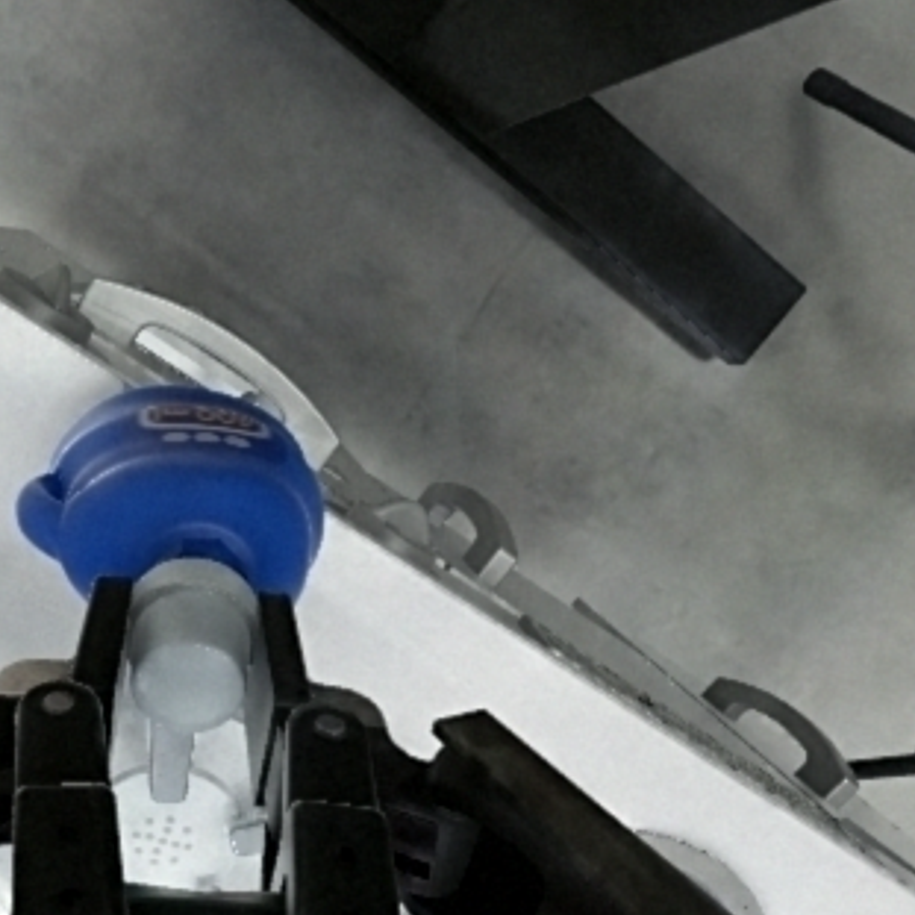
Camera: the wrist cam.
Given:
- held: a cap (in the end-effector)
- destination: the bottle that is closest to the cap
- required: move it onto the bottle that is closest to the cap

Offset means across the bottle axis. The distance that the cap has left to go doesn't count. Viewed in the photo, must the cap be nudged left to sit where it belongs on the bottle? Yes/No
No

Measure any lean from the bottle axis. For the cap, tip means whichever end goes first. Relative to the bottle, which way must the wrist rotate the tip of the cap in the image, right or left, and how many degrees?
Left, 5 degrees

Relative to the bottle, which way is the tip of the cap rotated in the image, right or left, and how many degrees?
Right, 5 degrees

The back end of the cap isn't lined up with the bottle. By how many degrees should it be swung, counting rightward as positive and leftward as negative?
+5°

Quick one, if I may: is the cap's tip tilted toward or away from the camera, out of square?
Toward

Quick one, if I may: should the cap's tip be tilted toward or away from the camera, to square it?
Away

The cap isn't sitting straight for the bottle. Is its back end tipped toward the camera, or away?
Away
